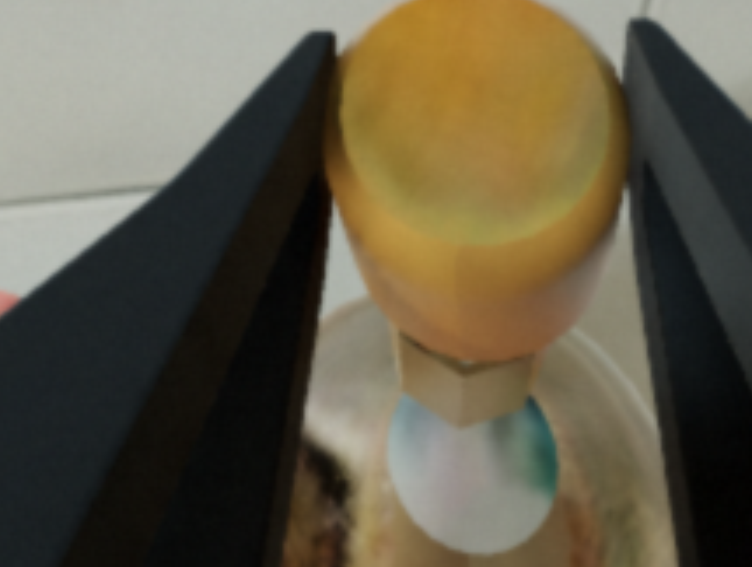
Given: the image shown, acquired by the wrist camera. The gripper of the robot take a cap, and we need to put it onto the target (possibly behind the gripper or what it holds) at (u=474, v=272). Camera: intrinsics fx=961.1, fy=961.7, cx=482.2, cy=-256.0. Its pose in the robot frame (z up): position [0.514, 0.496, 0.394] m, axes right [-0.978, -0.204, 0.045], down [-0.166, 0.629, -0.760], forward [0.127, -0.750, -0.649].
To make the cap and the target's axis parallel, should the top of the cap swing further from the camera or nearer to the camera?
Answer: Further
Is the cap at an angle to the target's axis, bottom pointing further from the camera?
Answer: Yes
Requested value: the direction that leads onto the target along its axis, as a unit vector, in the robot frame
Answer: [0.00, 0.00, -1.00]
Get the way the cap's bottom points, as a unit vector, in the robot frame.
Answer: [0.00, -0.05, -1.00]
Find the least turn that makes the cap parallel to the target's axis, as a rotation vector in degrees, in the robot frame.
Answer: [3, 0, 0]
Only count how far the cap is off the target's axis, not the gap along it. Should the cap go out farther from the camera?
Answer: Yes
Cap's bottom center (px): [481, 209]
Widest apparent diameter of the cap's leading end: 280 px
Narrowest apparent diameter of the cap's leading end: 265 px
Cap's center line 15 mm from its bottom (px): [485, 158]
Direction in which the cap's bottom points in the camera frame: [-0.03, 0.72, 0.69]
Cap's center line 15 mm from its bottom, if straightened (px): [486, 151]
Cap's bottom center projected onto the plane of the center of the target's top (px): [470, 317]
